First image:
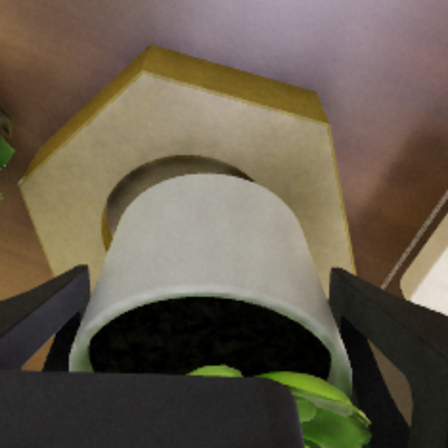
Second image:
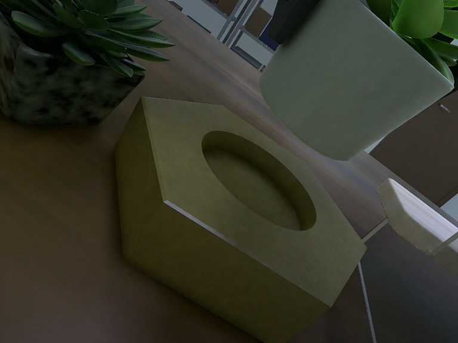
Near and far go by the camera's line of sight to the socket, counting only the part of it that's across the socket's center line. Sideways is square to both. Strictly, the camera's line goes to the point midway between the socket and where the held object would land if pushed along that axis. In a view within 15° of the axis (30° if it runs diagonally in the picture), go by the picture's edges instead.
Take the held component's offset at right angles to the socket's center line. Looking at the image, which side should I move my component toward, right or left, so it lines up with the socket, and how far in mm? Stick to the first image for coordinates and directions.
Left, 7 mm
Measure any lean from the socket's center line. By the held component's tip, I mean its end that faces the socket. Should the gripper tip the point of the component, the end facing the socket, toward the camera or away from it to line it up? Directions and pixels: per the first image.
Away from it
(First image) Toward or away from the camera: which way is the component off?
Toward the camera
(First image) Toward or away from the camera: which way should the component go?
Away from the camera
